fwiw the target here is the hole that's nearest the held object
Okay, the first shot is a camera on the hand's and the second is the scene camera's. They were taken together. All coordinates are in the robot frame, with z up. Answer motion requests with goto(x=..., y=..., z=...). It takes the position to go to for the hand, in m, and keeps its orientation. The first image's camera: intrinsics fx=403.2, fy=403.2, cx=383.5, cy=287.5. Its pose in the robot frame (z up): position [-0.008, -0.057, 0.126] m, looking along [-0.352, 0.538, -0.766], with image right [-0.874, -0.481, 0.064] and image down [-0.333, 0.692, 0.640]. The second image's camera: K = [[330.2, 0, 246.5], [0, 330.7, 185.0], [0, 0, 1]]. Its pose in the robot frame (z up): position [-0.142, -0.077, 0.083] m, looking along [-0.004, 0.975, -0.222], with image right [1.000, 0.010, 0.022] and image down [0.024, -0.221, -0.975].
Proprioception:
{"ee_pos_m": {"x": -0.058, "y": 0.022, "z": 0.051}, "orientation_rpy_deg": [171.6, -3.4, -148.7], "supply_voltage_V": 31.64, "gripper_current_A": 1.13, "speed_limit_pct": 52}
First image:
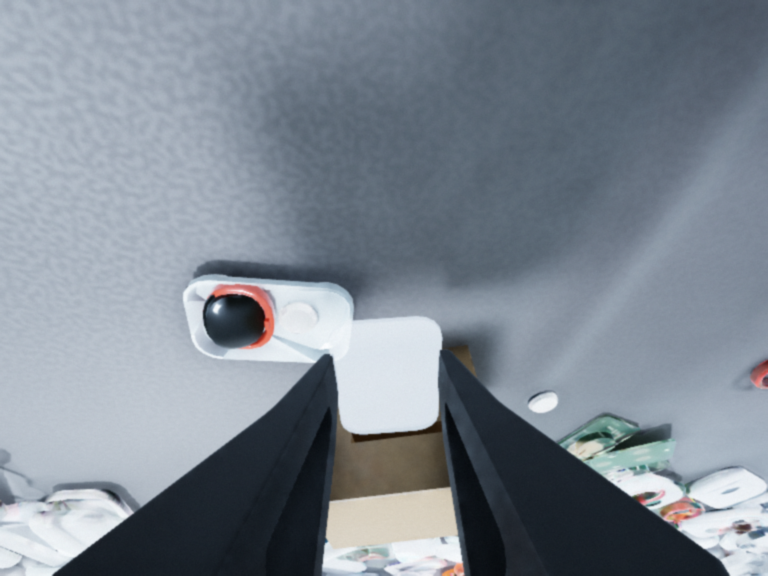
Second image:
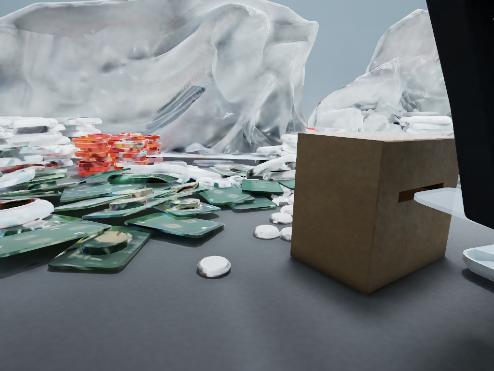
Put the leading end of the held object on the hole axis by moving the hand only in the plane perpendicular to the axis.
goto(x=-0.061, y=0.020, z=0.051)

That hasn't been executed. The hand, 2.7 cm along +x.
goto(x=-0.031, y=0.022, z=0.051)
